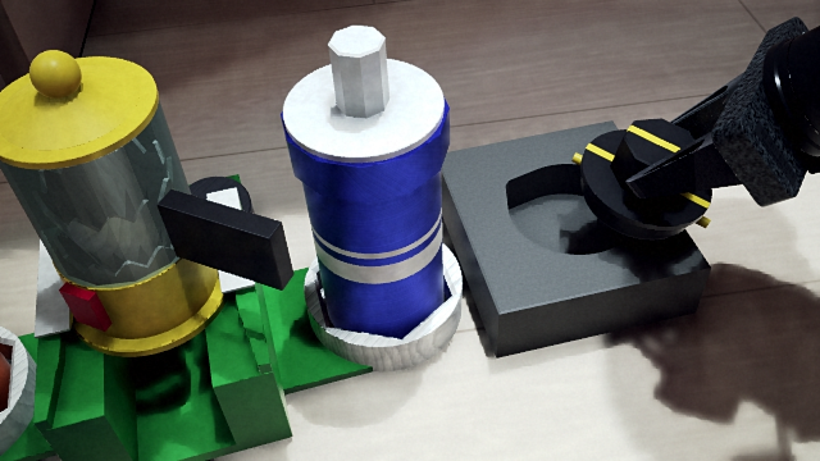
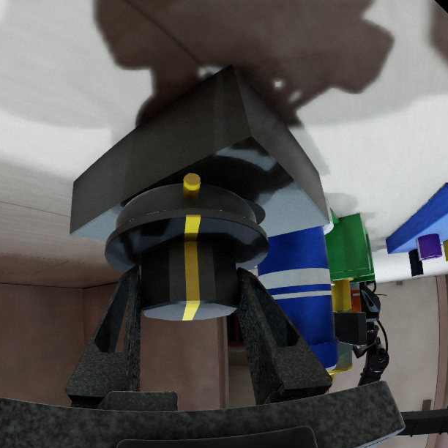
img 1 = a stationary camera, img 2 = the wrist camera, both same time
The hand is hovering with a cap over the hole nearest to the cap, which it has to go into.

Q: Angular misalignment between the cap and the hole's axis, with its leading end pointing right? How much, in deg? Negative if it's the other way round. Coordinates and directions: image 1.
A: -10
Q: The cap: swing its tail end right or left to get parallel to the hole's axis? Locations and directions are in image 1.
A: Left
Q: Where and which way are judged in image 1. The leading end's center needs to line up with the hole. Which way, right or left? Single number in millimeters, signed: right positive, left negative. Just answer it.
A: -36.1
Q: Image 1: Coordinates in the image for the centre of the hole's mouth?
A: (572, 206)
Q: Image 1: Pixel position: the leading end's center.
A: (635, 197)
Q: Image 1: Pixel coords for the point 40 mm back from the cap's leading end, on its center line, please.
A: (659, 151)
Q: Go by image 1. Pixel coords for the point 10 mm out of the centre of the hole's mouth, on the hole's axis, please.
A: (574, 195)
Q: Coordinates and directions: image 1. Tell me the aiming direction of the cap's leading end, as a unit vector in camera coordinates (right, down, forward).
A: [-0.12, 0.63, 0.77]
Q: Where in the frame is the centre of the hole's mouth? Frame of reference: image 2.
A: (203, 222)
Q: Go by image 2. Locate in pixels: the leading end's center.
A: (185, 223)
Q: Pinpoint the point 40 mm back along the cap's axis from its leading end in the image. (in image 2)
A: (189, 300)
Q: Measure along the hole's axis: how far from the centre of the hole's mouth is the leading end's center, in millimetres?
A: 12.0 mm
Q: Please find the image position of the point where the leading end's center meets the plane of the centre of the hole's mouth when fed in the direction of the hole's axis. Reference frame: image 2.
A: (184, 201)
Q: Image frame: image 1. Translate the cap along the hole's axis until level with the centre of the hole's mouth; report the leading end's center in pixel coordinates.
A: (632, 211)
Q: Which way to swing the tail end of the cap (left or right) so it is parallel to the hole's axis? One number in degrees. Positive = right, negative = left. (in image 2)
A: 0
